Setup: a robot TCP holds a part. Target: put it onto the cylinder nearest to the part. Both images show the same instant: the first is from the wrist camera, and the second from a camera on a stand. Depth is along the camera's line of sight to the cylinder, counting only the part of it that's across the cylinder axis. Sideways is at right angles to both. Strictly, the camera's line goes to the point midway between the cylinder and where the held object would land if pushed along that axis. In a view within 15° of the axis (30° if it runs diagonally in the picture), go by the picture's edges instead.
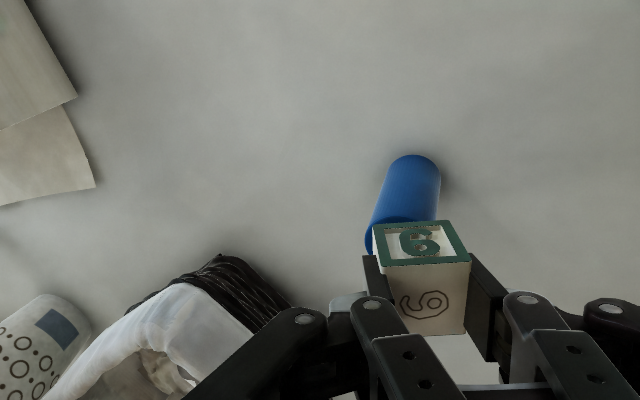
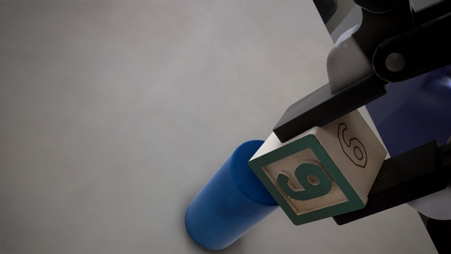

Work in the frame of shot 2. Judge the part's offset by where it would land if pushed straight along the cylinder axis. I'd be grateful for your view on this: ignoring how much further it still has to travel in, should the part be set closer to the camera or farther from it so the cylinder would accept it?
closer

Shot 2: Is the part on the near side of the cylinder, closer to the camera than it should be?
No

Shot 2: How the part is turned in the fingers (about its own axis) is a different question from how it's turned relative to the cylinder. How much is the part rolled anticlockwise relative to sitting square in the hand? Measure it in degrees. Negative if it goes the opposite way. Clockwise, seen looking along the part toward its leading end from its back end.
2

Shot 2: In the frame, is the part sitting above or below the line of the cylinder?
Below

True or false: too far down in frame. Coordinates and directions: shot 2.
True

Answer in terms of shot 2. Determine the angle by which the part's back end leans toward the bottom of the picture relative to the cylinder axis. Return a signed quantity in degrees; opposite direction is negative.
15

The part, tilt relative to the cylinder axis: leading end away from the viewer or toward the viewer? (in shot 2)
Toward

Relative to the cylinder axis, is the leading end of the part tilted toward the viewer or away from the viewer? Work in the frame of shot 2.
Toward

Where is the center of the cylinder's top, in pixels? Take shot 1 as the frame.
x=397, y=245

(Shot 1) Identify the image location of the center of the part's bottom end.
x=409, y=255

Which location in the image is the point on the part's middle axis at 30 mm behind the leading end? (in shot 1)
x=425, y=301

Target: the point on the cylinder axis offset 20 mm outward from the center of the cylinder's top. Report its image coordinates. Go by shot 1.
x=390, y=276

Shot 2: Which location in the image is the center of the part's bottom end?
x=287, y=170

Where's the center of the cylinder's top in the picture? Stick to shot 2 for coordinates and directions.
x=265, y=170

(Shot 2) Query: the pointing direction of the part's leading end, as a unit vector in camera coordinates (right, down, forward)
[-0.63, 0.35, 0.70]

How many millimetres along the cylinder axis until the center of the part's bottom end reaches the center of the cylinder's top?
8 mm

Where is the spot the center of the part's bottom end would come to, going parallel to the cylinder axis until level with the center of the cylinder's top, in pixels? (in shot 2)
x=278, y=178

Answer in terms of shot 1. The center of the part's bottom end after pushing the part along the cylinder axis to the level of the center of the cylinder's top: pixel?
x=411, y=244
